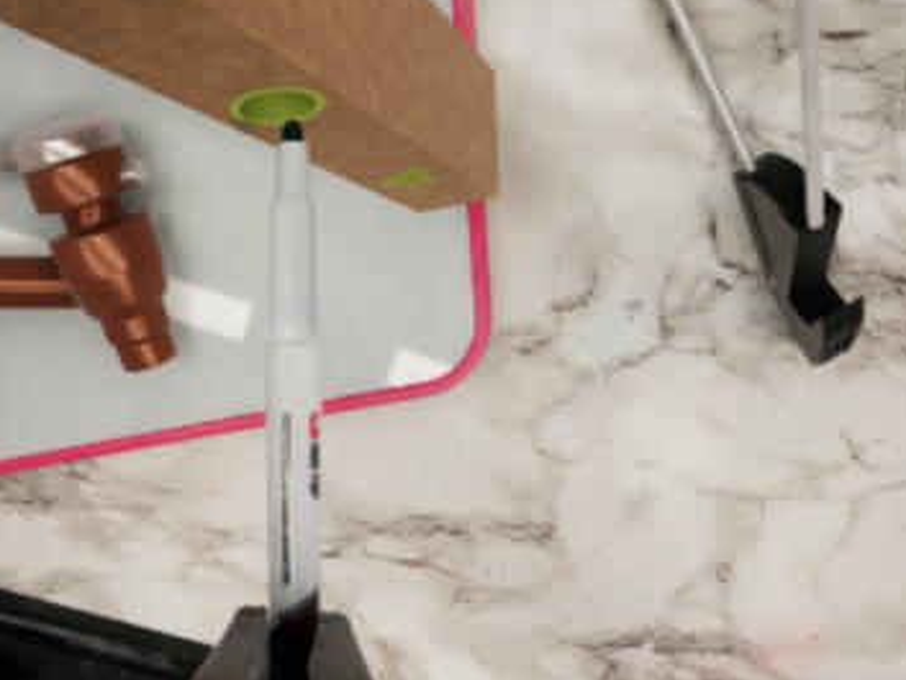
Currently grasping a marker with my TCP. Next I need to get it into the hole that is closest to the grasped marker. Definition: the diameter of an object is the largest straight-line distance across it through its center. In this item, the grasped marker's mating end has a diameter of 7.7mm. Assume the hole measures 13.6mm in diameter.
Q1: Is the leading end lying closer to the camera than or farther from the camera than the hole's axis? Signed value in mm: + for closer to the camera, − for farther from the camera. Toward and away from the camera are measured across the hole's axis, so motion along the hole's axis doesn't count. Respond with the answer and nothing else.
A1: +7.3
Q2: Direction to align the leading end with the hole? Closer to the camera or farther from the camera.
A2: farther
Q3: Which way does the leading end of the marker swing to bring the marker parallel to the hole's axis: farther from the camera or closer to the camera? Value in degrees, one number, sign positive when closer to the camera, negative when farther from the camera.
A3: +1
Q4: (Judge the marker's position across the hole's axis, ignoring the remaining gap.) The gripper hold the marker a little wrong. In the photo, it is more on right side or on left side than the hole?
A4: Right side
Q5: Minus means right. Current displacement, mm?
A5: -2.2 mm
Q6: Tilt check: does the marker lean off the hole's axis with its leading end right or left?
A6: right
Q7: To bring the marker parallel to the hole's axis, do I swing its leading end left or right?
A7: left
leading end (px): (292, 120)
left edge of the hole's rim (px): (238, 110)
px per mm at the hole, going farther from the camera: 2.3
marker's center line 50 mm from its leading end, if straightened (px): (319, 432)
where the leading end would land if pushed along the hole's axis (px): (289, 88)
